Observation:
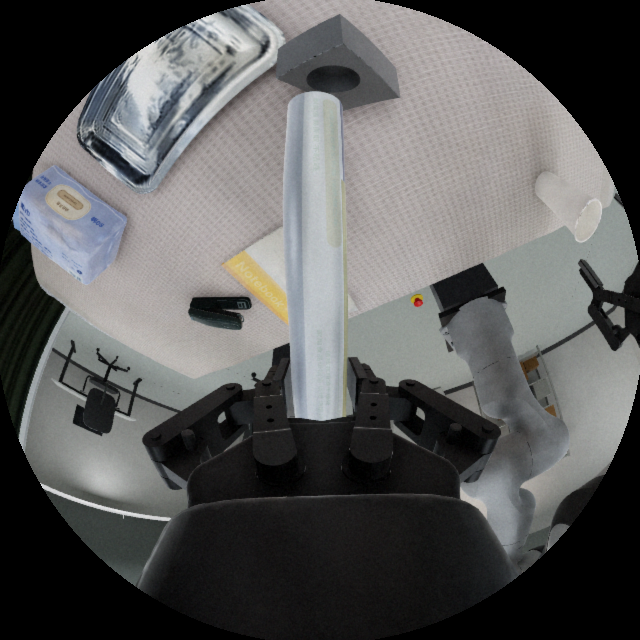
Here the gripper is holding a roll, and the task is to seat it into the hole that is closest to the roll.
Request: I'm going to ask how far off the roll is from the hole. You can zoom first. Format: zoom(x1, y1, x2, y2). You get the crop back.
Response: zoom(170, 40, 450, 320)
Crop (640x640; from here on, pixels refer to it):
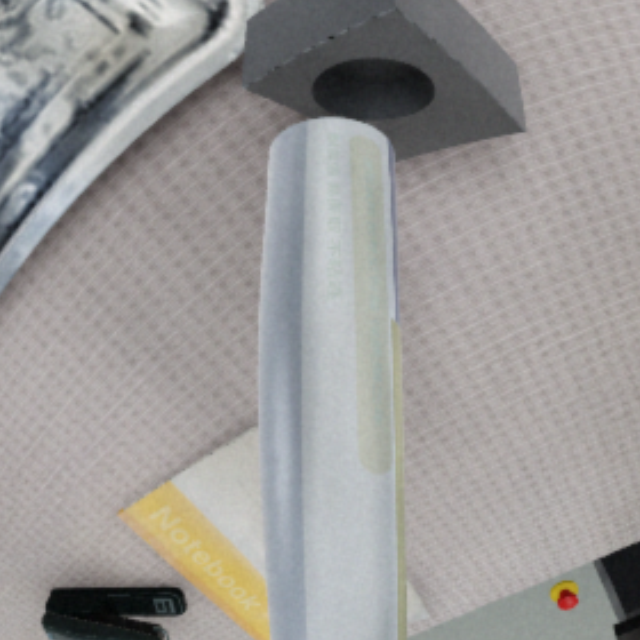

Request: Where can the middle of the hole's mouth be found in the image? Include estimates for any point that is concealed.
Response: (373, 91)

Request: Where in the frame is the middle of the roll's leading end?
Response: (331, 152)

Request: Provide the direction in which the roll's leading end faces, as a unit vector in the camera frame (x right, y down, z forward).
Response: [-0.02, -0.98, -0.19]

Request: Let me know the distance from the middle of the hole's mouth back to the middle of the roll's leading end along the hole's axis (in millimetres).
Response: 28.0

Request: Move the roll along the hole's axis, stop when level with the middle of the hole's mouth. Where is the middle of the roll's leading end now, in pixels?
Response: (330, 91)

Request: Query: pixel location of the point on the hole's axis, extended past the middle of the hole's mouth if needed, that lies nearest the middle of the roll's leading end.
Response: (376, 152)

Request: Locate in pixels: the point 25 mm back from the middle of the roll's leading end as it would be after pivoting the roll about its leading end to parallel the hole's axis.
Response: (332, 215)

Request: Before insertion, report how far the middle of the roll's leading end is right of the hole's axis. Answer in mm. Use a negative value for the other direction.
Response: -14.0

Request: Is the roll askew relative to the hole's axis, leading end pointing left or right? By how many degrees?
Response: 1 degree left

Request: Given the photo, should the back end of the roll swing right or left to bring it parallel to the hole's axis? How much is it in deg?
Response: 1 degree left

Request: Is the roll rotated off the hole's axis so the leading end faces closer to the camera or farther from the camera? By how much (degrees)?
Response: 12 degrees farther

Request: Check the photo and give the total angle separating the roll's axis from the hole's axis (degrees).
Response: 12
